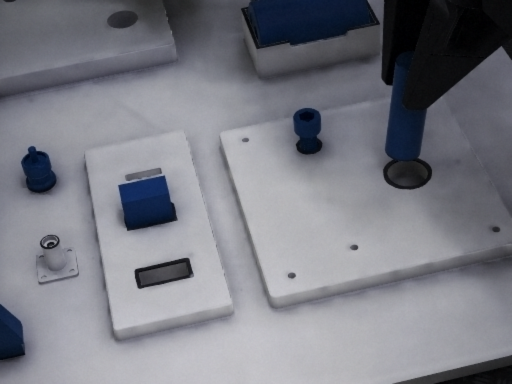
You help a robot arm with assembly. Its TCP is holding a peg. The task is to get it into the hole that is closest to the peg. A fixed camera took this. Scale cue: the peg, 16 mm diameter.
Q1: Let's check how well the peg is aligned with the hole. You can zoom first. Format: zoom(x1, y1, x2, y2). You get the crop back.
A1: zoom(330, 70, 450, 190)
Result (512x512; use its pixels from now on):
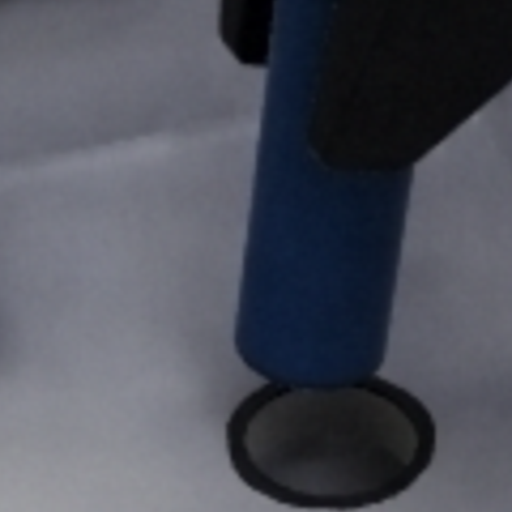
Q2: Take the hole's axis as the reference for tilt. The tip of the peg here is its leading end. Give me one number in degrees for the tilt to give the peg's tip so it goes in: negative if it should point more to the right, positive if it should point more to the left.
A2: -5°
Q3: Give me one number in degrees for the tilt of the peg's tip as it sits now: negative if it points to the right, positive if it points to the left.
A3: +5°
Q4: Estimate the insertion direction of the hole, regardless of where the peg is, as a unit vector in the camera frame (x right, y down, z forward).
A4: [0.08, 0.72, 0.69]
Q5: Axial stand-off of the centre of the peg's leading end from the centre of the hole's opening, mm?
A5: 10 mm
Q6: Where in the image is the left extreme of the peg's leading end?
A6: (233, 339)
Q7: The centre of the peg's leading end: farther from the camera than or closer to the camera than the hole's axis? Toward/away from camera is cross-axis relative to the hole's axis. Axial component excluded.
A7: farther
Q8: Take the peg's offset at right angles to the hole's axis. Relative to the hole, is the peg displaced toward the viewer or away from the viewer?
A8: Away from the viewer
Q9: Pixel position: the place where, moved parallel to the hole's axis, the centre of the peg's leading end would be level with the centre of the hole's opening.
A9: (308, 417)
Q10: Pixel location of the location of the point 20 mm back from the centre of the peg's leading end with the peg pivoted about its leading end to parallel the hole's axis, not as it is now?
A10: (312, 200)
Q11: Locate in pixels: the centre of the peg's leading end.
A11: (309, 346)
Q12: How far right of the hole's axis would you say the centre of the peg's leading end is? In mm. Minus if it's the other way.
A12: -2
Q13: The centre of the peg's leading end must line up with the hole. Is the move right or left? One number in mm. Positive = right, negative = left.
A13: 2
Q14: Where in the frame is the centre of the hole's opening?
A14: (330, 437)
